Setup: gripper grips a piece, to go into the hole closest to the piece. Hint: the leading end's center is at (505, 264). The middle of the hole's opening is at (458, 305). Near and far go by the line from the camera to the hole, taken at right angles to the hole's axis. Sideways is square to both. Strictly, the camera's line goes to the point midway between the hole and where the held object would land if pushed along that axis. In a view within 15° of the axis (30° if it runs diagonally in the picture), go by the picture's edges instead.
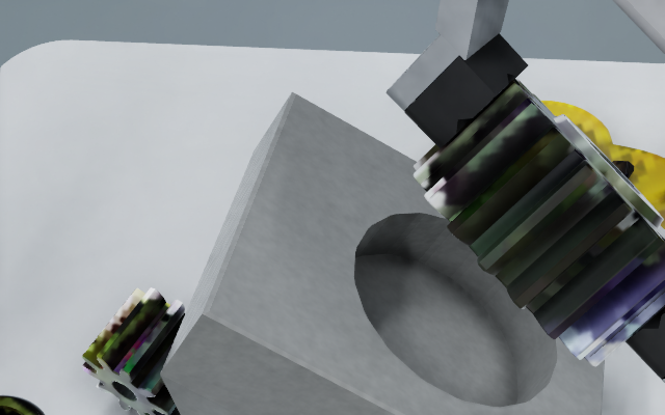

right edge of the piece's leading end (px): (598, 364)
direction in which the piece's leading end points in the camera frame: [-0.71, 0.68, 0.21]
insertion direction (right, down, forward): [-0.46, 0.62, 0.63]
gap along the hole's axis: 38.7 mm
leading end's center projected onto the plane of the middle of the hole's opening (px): (402, 376)
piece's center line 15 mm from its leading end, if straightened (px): (550, 214)
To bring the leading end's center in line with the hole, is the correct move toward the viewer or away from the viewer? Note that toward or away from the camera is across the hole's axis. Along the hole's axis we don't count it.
away
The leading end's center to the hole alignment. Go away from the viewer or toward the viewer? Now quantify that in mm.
29.3 mm away
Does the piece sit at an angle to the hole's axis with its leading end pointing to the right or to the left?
left
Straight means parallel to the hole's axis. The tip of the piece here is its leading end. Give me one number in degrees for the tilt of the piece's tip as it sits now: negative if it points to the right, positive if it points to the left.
+5°
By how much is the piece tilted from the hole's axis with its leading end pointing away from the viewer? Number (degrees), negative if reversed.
-28
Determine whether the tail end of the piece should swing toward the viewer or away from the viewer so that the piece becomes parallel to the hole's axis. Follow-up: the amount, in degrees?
28 degrees toward
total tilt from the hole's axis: 29 degrees
